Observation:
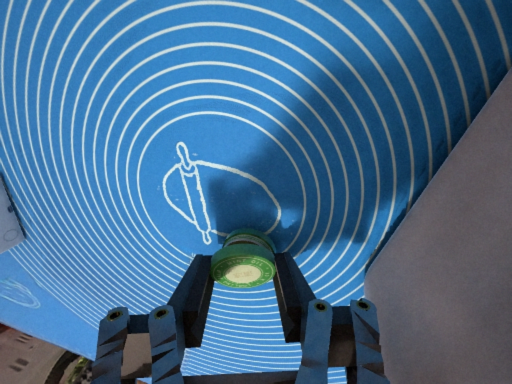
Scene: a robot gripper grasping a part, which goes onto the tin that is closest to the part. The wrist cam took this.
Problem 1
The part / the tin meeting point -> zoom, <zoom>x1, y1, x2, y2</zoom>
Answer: <zoom>170, 200, 290, 320</zoom>
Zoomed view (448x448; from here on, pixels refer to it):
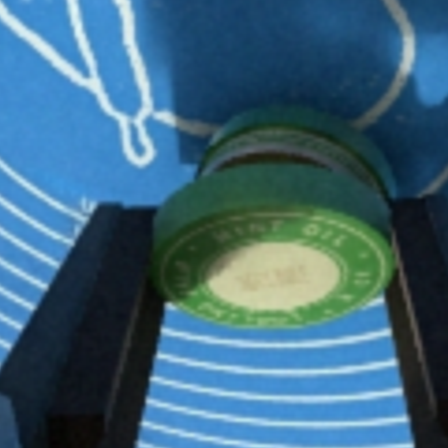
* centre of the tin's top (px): x=285, y=228
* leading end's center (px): x=273, y=234
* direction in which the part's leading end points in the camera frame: [-0.04, -0.66, 0.75]
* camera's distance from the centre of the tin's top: 18.3 cm
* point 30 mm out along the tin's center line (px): x=246, y=345
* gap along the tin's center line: 0.0110 m
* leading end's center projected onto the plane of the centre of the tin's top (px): x=286, y=196
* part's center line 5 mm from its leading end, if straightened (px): x=267, y=252
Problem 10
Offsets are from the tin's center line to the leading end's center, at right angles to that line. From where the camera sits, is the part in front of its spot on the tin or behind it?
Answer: in front
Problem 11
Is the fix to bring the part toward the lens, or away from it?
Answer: Away from the lens, 8.1 mm.
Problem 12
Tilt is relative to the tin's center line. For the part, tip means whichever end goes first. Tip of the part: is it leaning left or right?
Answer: Left.
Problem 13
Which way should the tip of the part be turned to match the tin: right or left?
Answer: Right
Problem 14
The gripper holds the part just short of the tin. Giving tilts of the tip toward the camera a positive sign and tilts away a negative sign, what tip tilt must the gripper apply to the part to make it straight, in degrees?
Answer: -13°
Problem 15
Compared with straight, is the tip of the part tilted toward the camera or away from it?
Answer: The tip is tilted 13° toward the camera.
